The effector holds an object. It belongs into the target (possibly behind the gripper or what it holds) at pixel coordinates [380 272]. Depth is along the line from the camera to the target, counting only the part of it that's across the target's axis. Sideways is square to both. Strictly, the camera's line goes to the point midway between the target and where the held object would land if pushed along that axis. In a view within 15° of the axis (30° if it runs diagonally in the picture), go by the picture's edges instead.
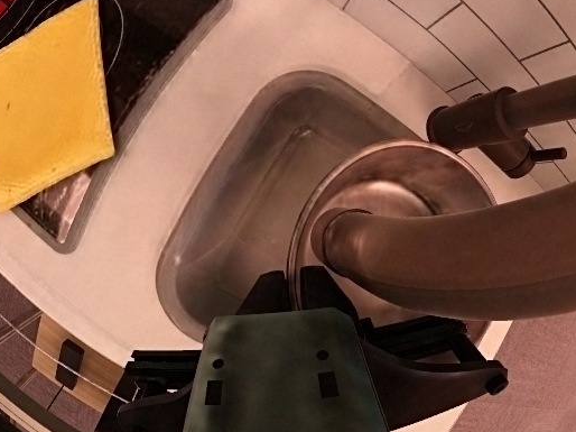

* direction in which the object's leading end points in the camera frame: [-0.38, 0.09, 0.92]
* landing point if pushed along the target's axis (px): [365, 255]
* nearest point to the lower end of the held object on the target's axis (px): [389, 276]
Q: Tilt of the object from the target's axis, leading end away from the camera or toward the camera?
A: away
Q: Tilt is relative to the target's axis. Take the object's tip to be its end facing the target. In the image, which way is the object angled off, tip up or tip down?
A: Tip down
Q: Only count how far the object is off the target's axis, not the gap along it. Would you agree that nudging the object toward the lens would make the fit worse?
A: Yes
